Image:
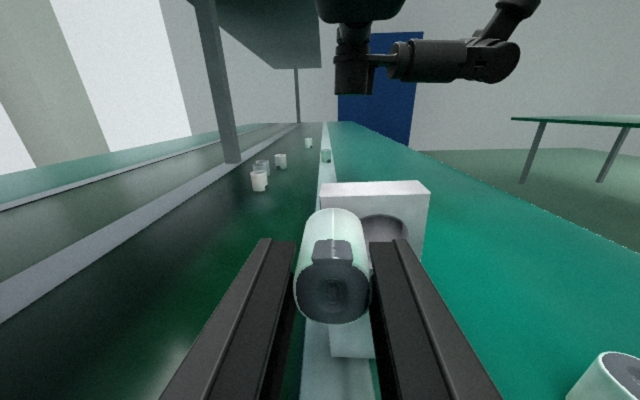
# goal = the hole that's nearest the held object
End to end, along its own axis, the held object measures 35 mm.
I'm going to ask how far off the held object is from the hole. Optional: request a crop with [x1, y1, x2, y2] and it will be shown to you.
[250, 160, 490, 400]
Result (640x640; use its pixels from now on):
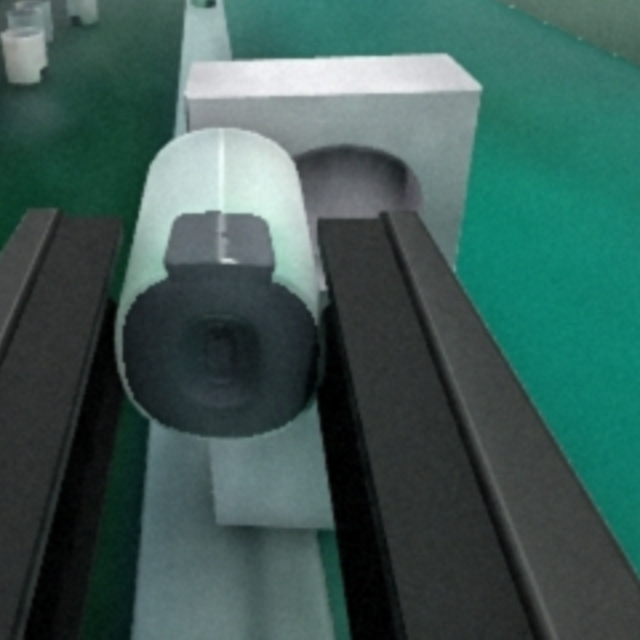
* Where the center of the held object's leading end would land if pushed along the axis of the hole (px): (222, 202)
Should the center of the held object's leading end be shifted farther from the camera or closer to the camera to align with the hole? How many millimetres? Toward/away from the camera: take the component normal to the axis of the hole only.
Farther, 6.3 mm
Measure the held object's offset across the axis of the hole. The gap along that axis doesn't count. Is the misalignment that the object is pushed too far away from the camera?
No
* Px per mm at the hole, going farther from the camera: 4.7
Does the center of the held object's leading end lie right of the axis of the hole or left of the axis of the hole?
Left
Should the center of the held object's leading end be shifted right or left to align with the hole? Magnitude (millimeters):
Right, 20.2 mm
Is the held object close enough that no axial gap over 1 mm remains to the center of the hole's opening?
Yes
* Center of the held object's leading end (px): (222, 203)
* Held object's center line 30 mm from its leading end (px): (220, 329)
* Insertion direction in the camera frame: [0.08, -0.39, 0.92]
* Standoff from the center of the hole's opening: 0.3 mm
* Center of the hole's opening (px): (340, 222)
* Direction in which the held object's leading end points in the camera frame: [0.07, -0.39, 0.92]
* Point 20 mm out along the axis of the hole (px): (362, 301)
